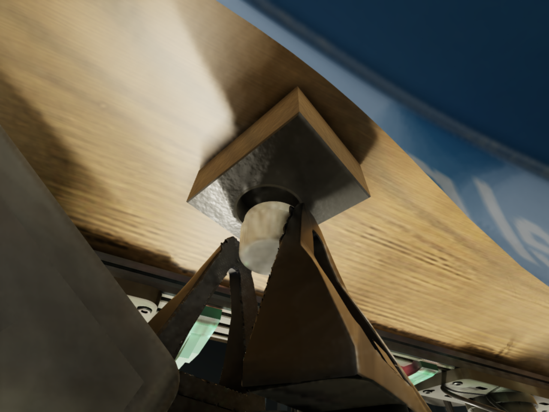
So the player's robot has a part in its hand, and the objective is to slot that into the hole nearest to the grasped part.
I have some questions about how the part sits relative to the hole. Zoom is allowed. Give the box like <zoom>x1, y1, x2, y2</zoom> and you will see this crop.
<zoom>210, 150, 330, 270</zoom>
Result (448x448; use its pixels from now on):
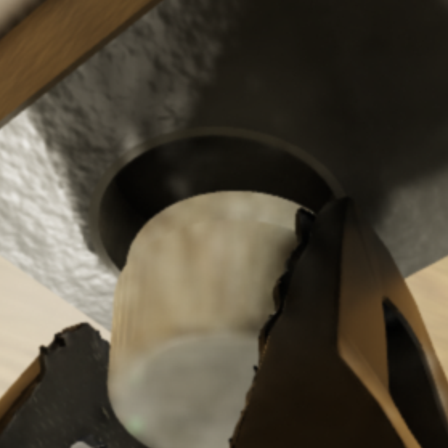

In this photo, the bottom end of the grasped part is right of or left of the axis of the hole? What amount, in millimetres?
Right, 2.6 mm

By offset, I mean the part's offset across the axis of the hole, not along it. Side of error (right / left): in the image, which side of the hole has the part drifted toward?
Right

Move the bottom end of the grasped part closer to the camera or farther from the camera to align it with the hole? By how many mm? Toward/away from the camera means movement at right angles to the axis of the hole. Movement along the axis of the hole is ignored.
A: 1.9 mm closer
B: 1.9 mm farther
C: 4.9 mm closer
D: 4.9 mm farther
C

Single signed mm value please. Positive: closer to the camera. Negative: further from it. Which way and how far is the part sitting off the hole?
-4.9

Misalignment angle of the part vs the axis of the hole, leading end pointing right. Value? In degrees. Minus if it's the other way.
-0.6

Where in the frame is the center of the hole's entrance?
x=220, y=230

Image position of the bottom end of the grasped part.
x=237, y=271

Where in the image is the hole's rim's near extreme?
x=225, y=135

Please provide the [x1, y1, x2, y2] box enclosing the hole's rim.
[97, 135, 342, 311]

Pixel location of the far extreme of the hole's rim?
x=216, y=311

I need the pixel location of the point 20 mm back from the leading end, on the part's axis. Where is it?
x=233, y=396

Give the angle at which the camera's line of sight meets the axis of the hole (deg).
44.2 degrees

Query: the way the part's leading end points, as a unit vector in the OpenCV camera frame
[0.03, -0.68, 0.73]

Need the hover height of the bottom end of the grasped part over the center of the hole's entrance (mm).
2.3 mm

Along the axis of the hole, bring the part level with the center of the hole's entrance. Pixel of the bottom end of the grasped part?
x=238, y=258

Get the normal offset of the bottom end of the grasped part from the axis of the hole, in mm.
5.6 mm
